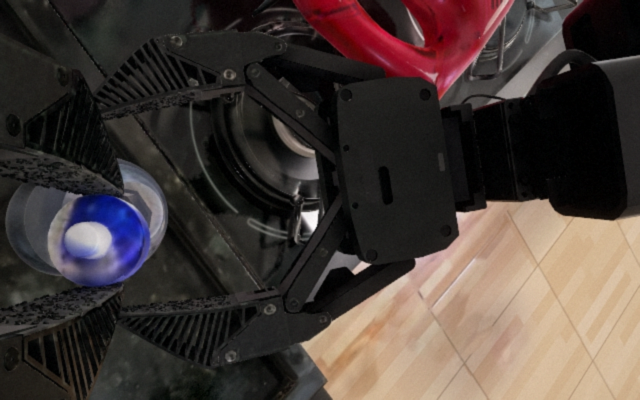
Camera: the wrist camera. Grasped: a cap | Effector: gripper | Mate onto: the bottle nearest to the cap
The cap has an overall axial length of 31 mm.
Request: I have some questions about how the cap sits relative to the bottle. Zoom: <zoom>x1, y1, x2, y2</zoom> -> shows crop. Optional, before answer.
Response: <zoom>10, 150, 230, 370</zoom>
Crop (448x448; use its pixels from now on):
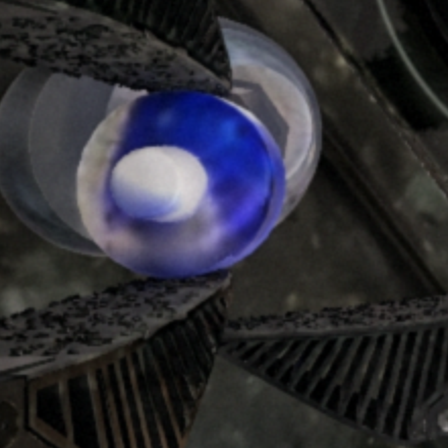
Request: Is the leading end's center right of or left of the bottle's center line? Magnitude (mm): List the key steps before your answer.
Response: Leading end at (195, 183), bottle at (221, 141)
Gap along the axis ≈ 7.9 mm
Pushed straight on, it lands at (185, 183)
Its miss has a component of 35.0 px left
Scale that way ≈ 5.9 px/mm
Offset = 35.0 / 5.9 = 5.9 mm
So: left, 5.9 mm
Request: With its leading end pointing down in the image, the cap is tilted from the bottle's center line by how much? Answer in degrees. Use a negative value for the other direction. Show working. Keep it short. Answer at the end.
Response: Leading end at (195, 183)
30 mm back along its center line: (147, 183)
If it were straight, that would be at (240, 185)
The difference has a component of 2.4 px up in the image
At about 6.88 px/mm, that's 2.4 / 6.88 = 0.3 mm
Its tail end leans asin(0.3 / 30) = 1° that way, so its leading end points down in the image
So: 1
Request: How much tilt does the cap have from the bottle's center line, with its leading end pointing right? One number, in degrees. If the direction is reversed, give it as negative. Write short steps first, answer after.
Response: Leading end at (195, 183)
30 mm back along its center line: (147, 183)
If it were straight, that would be at (240, 185)
The difference has a component of 89.1 px left
At about 7.13 px/mm, that's 89.1 / 7.13 = 12.5 mm
Its tail end leans asin(12.5 / 30) = 25° that way, so its leading end points right
So: 25
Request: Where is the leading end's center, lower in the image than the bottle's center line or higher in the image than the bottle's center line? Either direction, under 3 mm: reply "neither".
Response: lower
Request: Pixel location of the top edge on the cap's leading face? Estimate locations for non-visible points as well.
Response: (197, 95)
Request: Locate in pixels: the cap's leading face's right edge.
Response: (287, 183)
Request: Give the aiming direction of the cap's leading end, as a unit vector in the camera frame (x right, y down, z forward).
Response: [-0.12, 0.07, 0.99]
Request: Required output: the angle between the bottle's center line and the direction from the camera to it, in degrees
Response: 13°
